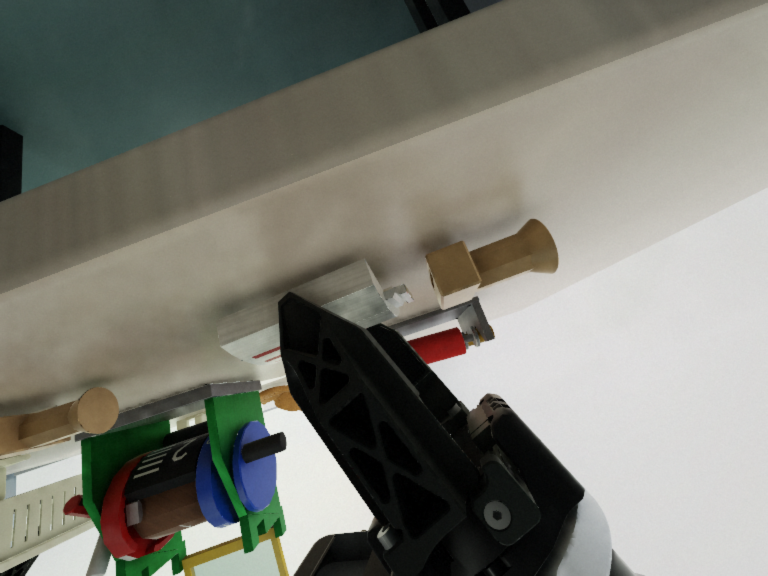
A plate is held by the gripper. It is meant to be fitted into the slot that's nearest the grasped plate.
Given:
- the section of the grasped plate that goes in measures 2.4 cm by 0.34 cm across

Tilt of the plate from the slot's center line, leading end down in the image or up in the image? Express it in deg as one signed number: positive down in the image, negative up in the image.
-2

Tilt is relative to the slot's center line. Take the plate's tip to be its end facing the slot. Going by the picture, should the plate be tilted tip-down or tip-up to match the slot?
tip-down

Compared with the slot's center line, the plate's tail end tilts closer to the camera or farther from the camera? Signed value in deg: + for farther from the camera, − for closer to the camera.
1

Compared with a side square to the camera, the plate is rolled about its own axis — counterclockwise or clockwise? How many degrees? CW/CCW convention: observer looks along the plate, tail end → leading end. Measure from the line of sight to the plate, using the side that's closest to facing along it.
counterclockwise, 12 degrees

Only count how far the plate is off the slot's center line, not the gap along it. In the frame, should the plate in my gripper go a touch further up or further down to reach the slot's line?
up
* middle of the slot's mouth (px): x=432, y=280
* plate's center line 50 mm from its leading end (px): x=301, y=335
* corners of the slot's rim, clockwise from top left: x=428, y=267, x=432, y=277, x=434, y=290, x=431, y=282
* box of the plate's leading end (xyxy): [403, 283, 414, 301]
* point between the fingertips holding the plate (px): x=318, y=304
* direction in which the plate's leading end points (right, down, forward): [0.92, -0.37, -0.13]
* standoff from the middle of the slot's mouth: 10.2 mm
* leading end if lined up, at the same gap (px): x=408, y=288
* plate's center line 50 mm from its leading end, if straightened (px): x=299, y=333
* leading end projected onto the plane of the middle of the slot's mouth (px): x=433, y=284
